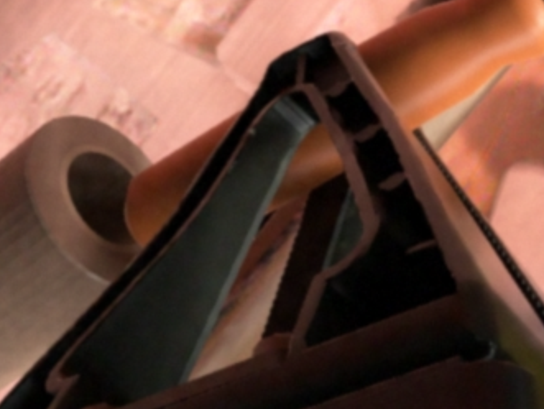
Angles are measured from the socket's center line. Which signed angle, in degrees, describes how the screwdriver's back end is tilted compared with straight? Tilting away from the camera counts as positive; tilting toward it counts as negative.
+4.2°
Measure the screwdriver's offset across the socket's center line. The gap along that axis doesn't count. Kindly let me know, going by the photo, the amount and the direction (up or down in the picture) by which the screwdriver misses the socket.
Down, 7.2 mm
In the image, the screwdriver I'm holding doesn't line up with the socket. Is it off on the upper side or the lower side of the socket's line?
lower
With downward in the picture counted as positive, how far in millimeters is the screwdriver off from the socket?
+7.2 mm
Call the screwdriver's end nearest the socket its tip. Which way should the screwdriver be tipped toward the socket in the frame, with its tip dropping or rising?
dropping
